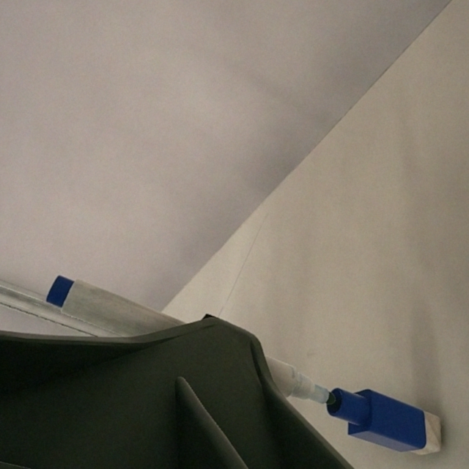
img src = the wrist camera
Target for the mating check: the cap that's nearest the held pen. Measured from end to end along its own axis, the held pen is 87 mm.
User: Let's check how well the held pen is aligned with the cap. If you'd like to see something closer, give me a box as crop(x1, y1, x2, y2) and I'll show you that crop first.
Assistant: crop(260, 319, 410, 469)
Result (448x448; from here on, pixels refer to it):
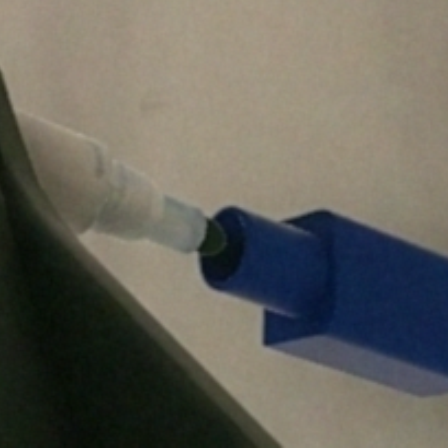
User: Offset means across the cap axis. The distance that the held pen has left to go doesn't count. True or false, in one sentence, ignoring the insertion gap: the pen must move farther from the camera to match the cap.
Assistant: True, it must move farther from the camera.
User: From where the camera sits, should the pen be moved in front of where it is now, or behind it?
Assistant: behind
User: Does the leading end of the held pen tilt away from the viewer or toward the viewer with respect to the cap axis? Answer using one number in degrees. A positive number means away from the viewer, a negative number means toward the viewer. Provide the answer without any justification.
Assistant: -4
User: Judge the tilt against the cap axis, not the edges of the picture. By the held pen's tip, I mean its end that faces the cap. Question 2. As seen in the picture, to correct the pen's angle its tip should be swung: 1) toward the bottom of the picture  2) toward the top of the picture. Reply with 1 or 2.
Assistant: 2
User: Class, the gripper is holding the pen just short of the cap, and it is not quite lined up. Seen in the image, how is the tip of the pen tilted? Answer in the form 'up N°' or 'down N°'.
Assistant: down 2°
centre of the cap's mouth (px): (222, 247)
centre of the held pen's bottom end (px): (222, 242)
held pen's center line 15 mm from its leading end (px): (93, 191)
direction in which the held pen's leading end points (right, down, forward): [0.88, 0.41, 0.22]
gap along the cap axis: 5.9 mm
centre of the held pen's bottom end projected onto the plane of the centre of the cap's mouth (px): (269, 259)
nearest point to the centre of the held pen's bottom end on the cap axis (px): (177, 231)
